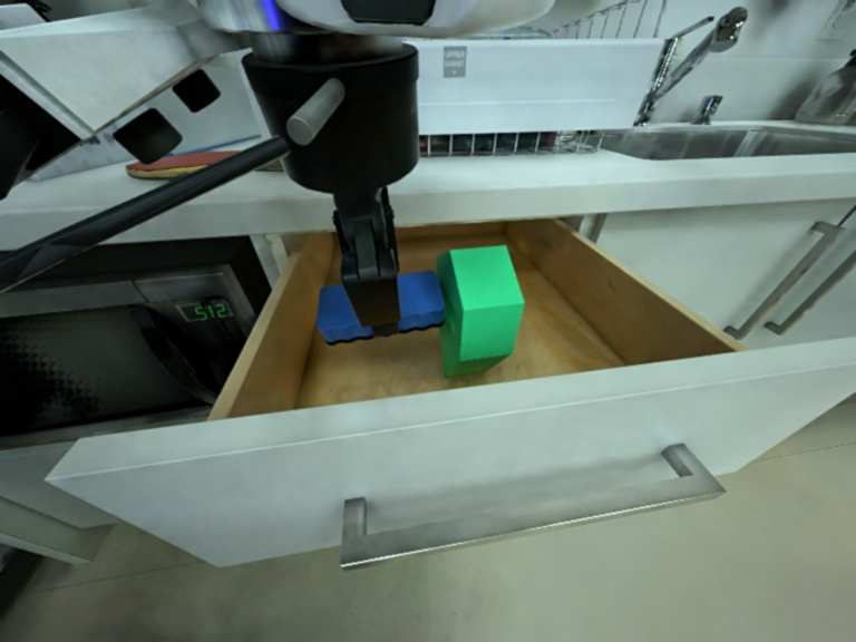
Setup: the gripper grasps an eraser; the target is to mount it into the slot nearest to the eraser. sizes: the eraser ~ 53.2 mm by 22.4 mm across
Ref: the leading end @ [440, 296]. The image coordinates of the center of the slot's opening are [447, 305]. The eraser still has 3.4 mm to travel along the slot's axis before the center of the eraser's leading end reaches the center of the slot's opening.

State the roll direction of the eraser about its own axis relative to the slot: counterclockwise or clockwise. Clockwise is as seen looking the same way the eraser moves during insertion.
clockwise
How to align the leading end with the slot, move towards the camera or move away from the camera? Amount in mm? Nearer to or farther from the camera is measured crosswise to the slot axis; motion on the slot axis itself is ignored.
Hard to tell from this view: probably between 20.0 mm towards and 1.0 mm towards. I'd look again from closer, or from another side.
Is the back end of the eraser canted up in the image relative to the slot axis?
no
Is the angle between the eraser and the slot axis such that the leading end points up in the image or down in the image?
up
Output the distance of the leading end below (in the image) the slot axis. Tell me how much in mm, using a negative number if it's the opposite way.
-8.2
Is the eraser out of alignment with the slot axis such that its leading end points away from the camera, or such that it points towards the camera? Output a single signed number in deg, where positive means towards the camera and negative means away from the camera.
2.7
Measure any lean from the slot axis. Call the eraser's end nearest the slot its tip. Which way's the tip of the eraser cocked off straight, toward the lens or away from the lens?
Toward
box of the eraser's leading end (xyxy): [435, 271, 446, 323]
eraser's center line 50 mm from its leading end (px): [386, 305]
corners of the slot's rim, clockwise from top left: [440, 278], [455, 312], [454, 334], [440, 299]
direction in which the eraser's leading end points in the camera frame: [0.98, -0.17, 0.09]
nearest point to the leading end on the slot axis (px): [443, 305]
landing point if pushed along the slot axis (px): [444, 296]
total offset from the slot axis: 10.6 mm
